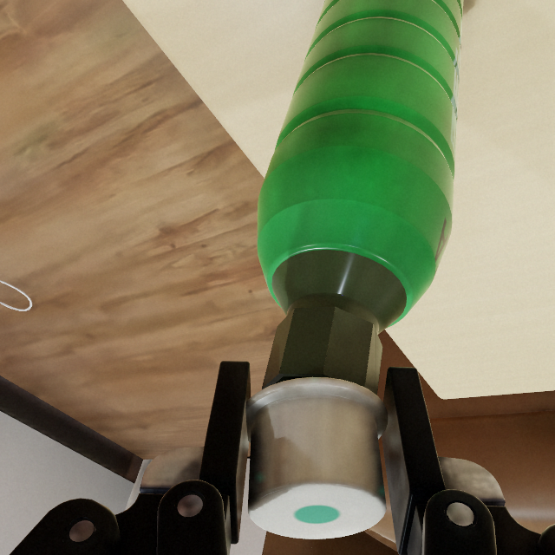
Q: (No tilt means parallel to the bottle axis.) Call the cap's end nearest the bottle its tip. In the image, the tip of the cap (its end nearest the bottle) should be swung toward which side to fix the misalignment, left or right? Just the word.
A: right

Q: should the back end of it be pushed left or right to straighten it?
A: left

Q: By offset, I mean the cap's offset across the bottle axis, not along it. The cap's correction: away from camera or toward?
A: Away from the camera.

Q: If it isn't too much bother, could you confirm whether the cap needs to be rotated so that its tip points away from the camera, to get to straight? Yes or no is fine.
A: No
